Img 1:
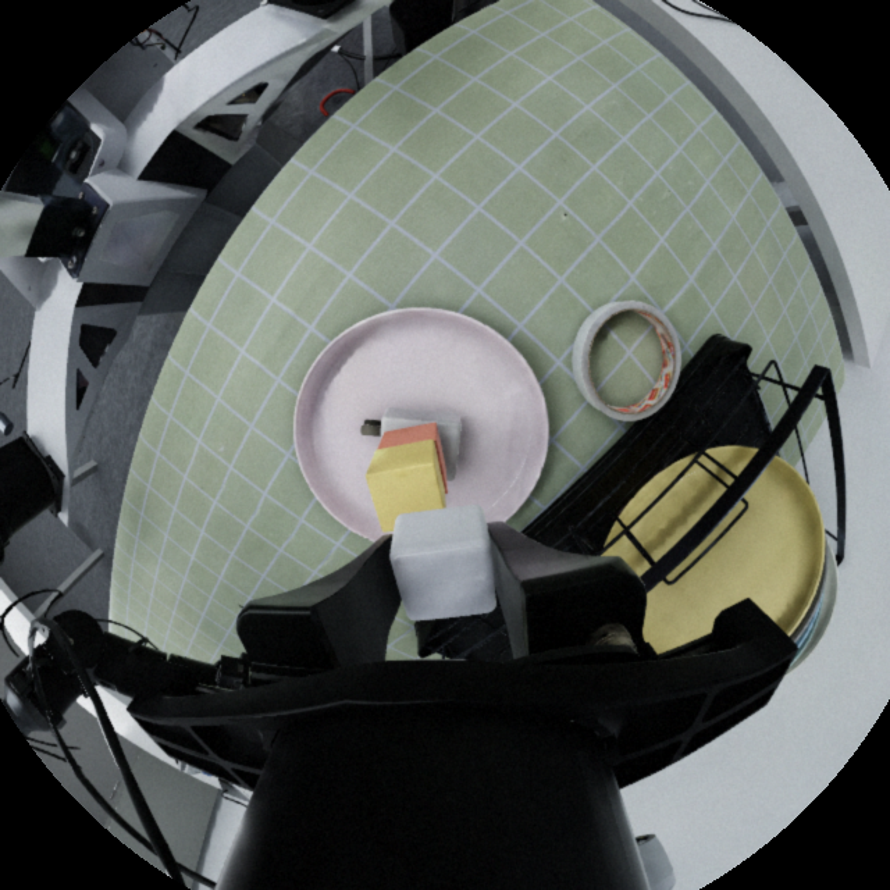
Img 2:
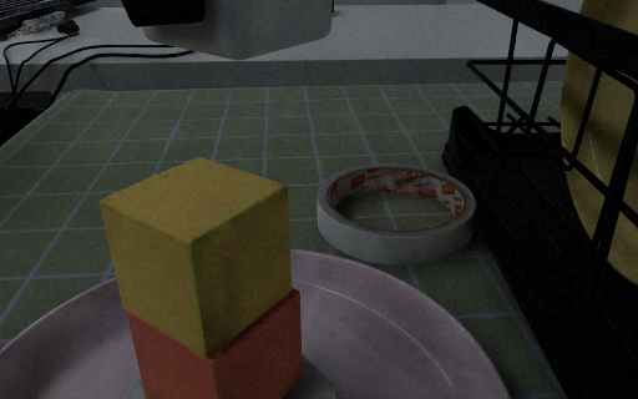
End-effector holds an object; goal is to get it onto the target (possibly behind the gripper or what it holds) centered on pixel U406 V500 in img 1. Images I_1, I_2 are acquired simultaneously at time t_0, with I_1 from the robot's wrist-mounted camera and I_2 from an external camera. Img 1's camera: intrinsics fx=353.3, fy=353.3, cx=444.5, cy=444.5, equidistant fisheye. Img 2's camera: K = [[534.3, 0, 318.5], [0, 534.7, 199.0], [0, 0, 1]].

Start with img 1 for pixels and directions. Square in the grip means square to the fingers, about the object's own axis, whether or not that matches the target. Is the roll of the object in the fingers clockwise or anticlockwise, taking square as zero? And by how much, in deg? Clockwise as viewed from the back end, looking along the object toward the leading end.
1 degree clockwise
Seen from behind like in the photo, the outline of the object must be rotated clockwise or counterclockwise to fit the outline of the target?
counterclockwise
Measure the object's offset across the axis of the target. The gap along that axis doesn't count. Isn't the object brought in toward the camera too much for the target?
Yes
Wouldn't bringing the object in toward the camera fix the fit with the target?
No
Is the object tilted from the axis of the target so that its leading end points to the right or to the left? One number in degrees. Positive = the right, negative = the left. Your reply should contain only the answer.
0
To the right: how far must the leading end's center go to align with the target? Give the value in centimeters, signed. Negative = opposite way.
-1.72
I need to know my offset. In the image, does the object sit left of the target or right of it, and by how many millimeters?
Right of it, 17.2 mm
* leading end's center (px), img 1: [444, 542]
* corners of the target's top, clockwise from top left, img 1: [363, 475], [434, 462], [447, 523], [382, 534]
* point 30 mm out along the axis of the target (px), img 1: [402, 535]
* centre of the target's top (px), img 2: [195, 191]
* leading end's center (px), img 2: [239, 40]
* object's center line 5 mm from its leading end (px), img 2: [238, 19]
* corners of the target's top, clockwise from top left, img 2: [96, 199], [198, 154], [290, 184], [190, 242]
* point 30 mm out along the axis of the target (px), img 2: [180, 74]
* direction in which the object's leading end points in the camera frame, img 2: [0.00, 0.88, 0.48]
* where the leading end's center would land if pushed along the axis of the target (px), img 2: [249, 171]
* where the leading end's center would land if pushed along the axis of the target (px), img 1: [442, 499]
